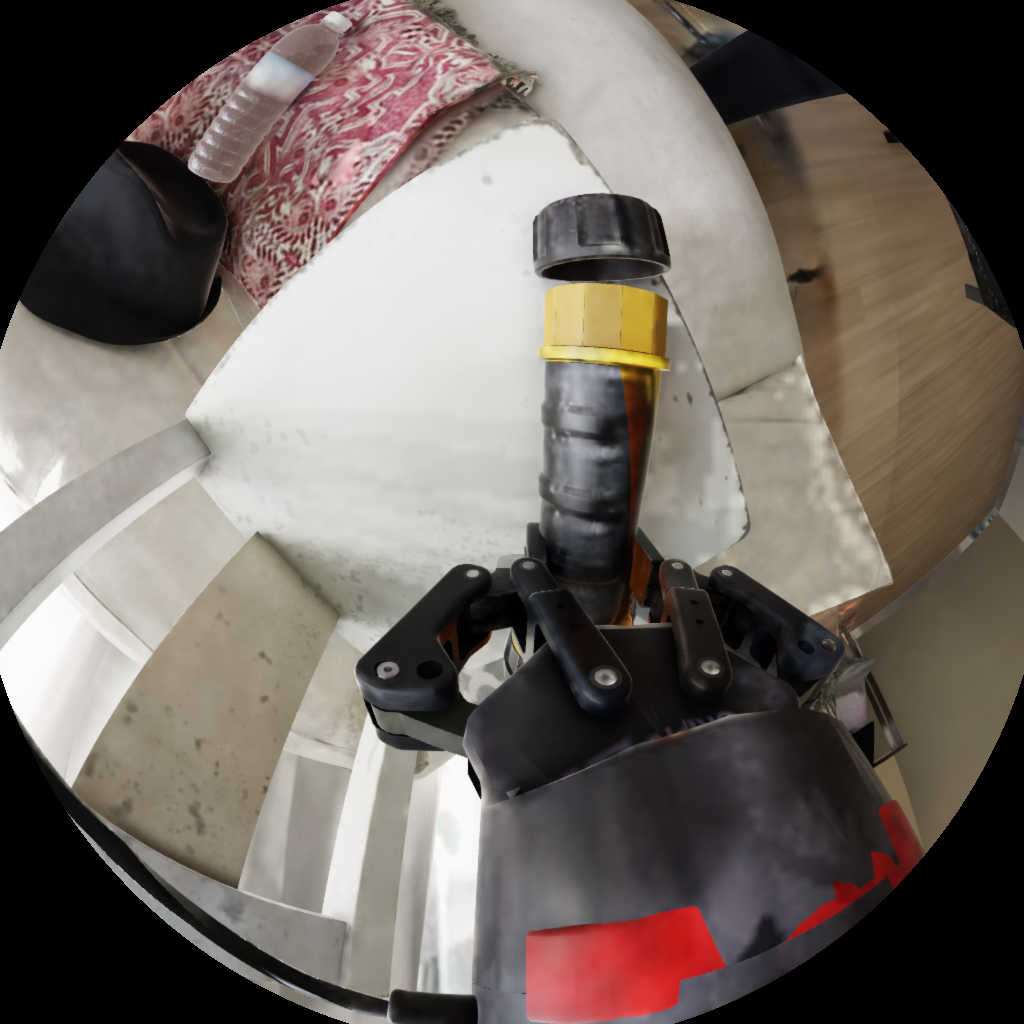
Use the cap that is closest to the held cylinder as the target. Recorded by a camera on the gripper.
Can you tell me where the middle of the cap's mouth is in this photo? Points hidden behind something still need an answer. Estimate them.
(602, 271)
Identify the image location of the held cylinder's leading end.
(607, 297)
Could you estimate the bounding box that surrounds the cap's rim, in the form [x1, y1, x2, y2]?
[541, 258, 664, 280]
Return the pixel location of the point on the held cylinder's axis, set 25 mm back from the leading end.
(604, 360)
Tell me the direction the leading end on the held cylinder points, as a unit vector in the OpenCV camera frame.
[0.03, -0.92, -0.38]
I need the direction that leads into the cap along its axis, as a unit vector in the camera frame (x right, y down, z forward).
[-0.10, -0.90, -0.43]
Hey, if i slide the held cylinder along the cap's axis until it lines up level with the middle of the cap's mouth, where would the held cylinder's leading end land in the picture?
(604, 270)
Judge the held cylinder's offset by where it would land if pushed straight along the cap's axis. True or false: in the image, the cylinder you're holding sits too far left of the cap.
False
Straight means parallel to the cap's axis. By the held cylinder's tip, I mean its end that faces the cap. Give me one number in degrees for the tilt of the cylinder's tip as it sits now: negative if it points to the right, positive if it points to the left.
-6°
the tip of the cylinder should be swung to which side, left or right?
left
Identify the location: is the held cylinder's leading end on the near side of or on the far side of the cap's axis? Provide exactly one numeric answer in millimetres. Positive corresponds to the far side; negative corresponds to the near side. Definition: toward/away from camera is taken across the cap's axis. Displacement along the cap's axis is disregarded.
-2.0
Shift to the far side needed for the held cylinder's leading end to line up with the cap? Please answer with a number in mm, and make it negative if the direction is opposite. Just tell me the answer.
2.0
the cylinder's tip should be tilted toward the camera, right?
yes
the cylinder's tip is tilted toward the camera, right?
no
